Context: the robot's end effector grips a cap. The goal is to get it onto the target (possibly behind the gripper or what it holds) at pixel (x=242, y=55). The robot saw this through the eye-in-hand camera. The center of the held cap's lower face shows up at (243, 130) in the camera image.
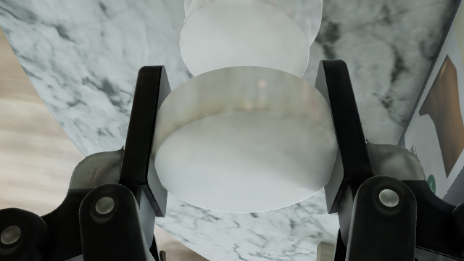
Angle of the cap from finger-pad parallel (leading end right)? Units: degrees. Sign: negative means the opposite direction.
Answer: 0

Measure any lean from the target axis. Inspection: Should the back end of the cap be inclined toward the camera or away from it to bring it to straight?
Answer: The back end should be inclined 2° away from the camera.

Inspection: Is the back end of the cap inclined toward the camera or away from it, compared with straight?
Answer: The back end is inclined 2° toward the camera.

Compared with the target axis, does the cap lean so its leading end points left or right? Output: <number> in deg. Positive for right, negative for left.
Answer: -10

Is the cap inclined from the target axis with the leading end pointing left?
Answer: Yes

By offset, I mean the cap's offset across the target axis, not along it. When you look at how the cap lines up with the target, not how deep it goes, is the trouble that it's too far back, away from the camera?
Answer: Yes

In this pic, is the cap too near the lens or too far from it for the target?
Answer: Too far
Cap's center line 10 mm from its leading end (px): (244, 161)
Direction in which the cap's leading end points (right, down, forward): [-0.01, -0.78, 0.63]
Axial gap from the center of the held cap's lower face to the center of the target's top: 27.9 mm
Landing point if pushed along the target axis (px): (257, 60)
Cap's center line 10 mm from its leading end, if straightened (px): (237, 160)
